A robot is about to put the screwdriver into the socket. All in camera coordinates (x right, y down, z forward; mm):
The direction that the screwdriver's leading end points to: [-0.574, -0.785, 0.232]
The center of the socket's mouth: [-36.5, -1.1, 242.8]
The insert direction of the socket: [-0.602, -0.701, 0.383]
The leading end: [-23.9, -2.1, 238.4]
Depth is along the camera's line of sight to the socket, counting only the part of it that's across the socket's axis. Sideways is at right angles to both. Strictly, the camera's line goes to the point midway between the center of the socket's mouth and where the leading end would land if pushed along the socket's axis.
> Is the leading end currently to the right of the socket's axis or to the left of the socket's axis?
Right
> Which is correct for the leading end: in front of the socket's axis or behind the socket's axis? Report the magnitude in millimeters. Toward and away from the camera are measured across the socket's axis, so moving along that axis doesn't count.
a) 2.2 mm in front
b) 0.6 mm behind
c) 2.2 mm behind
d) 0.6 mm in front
a
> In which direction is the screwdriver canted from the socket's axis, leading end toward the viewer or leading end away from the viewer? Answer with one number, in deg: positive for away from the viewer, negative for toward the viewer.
-9
